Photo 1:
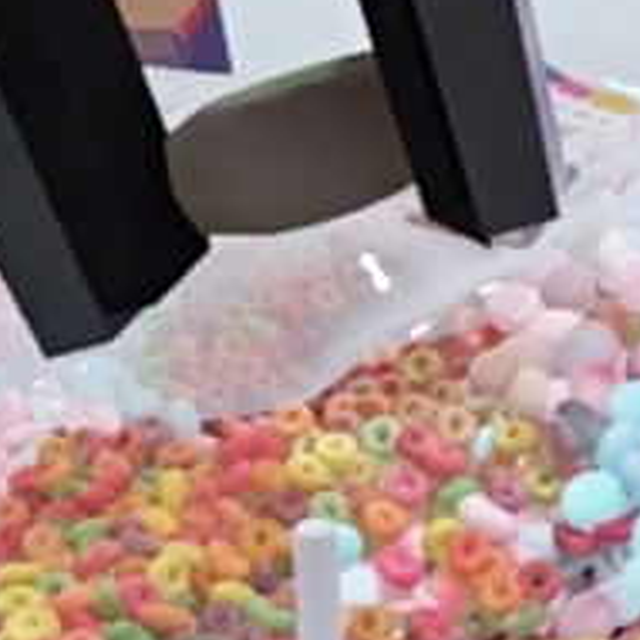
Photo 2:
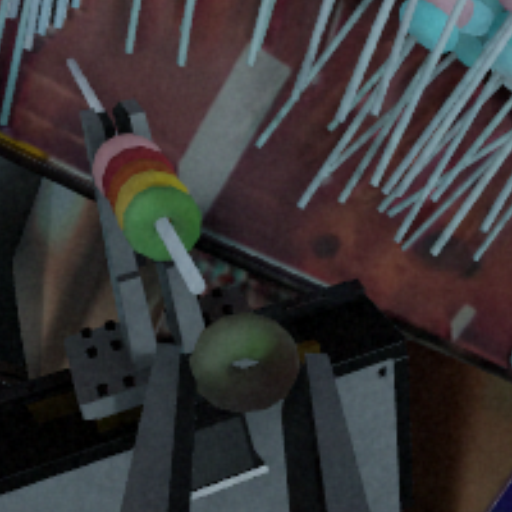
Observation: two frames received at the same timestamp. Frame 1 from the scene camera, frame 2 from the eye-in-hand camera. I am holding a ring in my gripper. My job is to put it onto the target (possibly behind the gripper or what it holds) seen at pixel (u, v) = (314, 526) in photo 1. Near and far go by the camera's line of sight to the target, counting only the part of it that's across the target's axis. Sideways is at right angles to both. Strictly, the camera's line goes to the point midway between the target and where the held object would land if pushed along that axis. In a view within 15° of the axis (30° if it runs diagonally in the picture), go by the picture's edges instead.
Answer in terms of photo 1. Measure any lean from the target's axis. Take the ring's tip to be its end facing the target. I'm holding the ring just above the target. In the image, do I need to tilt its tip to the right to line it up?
No
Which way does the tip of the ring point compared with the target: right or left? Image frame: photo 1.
Right
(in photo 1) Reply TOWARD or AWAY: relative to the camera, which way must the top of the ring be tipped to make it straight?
AWAY
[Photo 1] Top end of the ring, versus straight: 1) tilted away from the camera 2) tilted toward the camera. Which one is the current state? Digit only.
2
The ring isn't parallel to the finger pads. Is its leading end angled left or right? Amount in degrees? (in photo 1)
0 degrees
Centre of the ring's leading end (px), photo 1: [333, 202]
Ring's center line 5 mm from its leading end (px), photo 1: [305, 123]
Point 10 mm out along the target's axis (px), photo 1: [307, 389]
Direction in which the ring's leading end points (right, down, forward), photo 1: [0.28, 0.86, 0.44]
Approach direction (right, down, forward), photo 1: [-0.01, 0.92, 0.38]
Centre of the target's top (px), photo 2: [197, 288]
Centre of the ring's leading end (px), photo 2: [244, 348]
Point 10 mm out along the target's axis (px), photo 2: [212, 314]
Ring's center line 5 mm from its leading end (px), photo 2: [245, 368]
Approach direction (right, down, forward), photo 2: [-0.36, -0.45, 0.82]
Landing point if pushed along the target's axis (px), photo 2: [209, 286]
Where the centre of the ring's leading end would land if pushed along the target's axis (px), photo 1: [346, 526]
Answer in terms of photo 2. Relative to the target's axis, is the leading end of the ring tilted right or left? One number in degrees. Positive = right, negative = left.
17
